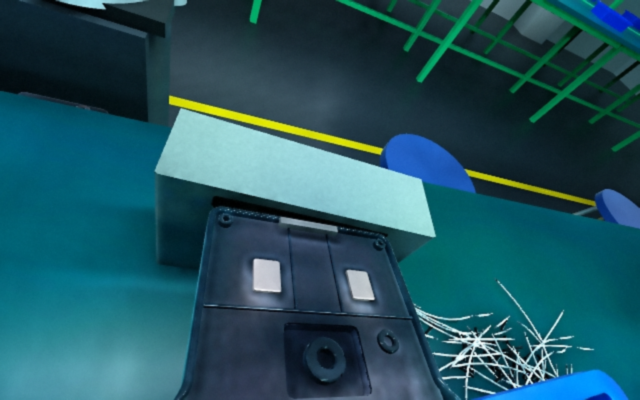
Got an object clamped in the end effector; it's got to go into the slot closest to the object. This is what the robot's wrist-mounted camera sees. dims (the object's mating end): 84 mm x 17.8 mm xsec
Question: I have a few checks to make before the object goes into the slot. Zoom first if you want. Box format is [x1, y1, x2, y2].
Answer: [110, 40, 470, 400]
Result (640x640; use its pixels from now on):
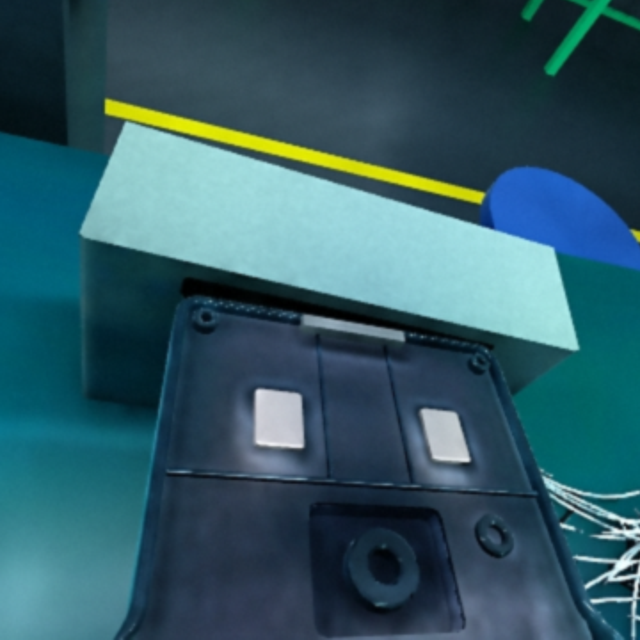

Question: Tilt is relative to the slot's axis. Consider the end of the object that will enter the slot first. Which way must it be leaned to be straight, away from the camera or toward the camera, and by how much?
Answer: Toward the camera, 10°

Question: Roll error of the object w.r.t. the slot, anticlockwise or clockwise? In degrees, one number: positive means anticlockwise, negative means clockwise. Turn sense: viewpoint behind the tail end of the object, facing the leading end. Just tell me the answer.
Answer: -1

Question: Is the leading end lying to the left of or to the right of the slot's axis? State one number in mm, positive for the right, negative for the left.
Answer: -0.1

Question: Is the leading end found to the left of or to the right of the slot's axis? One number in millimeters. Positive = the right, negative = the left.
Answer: -0.1

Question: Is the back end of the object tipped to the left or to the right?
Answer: right

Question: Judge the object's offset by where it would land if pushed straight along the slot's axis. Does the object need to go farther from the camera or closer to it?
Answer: Farther from the camera, by 1.7 mm.

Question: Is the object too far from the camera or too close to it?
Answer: Too close to the camera, by 1.7 mm.

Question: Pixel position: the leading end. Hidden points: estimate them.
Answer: (342, 341)

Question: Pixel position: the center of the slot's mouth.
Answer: (342, 330)

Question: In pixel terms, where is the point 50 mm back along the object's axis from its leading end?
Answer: (367, 534)

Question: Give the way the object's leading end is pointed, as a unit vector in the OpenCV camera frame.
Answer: [-0.14, -0.68, 0.72]

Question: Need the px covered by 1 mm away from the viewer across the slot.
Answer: 2.0

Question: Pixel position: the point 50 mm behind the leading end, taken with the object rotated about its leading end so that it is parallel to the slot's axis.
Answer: (334, 550)

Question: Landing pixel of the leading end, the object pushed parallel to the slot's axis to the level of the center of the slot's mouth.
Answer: (342, 327)
